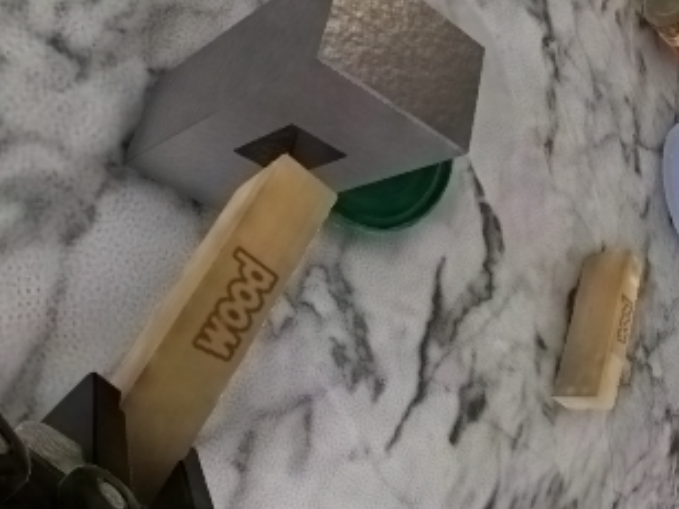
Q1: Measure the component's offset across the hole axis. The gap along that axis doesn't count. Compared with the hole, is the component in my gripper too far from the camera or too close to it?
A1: It's too close to the camera.
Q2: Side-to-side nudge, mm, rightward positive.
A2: -2.1 mm
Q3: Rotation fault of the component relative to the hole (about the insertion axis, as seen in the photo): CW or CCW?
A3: CCW
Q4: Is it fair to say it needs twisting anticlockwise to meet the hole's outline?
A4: No
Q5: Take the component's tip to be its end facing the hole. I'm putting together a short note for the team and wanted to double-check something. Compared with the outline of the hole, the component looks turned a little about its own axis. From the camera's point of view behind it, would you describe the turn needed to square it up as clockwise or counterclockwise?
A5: Clockwise
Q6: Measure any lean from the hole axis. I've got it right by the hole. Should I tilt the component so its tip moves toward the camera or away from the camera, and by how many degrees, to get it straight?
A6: Tip toward the camera, 8.8°
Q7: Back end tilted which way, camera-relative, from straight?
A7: Toward the camera.
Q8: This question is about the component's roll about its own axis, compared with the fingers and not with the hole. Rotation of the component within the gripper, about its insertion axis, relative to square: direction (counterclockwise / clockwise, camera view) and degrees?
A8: counterclockwise, 10.0°
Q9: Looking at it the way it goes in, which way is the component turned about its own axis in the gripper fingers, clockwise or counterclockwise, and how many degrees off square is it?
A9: 10.0° counterclockwise
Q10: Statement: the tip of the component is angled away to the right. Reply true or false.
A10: true
